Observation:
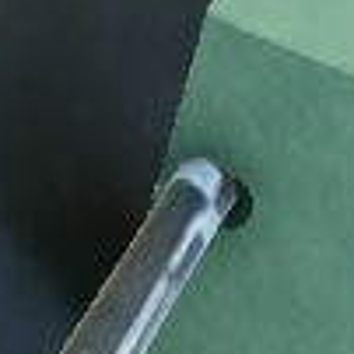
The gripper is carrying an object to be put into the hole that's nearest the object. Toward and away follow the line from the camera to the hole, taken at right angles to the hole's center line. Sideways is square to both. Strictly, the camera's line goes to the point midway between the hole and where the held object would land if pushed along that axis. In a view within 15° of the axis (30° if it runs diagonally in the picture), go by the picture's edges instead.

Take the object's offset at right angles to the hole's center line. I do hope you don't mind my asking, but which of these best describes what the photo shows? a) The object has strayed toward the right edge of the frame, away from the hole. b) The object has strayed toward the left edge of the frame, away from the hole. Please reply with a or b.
b
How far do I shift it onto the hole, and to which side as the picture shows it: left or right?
3.1 mm to the right
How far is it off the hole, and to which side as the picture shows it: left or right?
3.1 mm to the left
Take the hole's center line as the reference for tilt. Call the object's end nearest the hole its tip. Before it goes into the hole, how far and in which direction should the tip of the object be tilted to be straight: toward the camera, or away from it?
3° toward the camera
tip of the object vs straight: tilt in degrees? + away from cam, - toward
+3°
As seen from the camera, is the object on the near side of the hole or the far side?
near
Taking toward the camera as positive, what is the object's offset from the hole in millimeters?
4.7 mm
